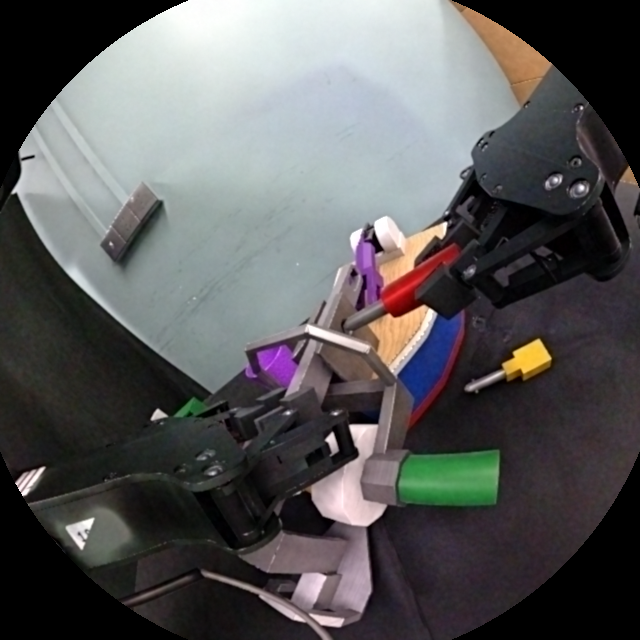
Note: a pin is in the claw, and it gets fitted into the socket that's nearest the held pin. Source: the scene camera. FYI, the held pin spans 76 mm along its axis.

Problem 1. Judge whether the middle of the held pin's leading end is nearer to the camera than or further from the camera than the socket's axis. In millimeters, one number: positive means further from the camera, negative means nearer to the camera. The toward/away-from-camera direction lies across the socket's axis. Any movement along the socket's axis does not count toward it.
-6.7

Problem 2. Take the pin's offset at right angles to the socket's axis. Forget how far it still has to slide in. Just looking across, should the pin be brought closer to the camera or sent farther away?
farther away

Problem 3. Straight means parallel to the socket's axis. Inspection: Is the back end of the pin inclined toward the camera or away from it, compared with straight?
The back end is inclined 7° toward the camera.

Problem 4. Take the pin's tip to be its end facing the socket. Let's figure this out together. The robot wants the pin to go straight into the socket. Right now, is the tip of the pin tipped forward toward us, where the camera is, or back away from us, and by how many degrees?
Back away from us, 7 degrees.

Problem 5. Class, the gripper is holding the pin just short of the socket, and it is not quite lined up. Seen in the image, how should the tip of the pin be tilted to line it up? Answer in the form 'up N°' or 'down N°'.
up 10°
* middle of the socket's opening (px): (346, 327)
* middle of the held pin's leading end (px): (346, 327)
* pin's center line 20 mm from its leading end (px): (371, 313)
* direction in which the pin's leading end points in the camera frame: [-0.60, 0.39, 0.70]
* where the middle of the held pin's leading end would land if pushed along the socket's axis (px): (340, 329)
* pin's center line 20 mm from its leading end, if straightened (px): (376, 319)
